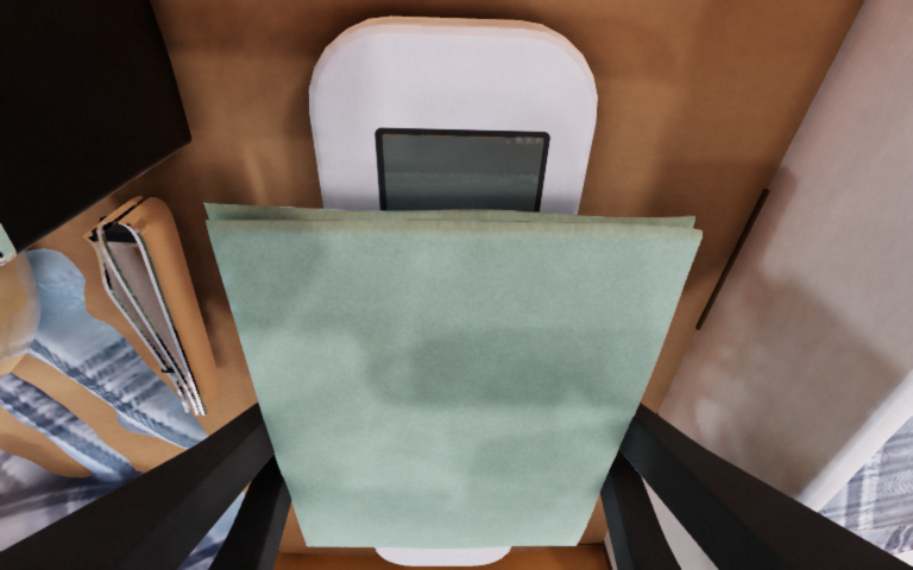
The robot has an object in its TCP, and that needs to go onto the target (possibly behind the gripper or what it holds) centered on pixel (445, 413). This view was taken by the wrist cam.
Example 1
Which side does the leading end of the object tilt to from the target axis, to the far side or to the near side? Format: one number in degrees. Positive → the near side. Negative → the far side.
+1

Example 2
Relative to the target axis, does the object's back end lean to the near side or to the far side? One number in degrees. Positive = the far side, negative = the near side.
+1

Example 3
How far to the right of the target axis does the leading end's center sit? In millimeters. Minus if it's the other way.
+1

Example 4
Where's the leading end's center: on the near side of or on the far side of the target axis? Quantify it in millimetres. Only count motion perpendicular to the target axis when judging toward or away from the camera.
near side, 3 mm

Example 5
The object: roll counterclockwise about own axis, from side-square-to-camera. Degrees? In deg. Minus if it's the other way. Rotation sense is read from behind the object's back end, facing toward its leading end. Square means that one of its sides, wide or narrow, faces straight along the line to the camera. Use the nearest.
-1

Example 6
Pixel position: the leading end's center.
[448, 410]

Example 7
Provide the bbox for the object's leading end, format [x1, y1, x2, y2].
[212, 199, 690, 523]

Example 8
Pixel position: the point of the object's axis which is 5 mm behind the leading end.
[448, 430]

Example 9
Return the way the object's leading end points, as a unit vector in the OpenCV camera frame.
[-0.01, -0.60, 0.80]

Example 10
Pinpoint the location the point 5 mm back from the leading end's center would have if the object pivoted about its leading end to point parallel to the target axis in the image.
[448, 430]

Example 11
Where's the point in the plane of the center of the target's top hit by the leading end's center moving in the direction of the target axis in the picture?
[448, 405]
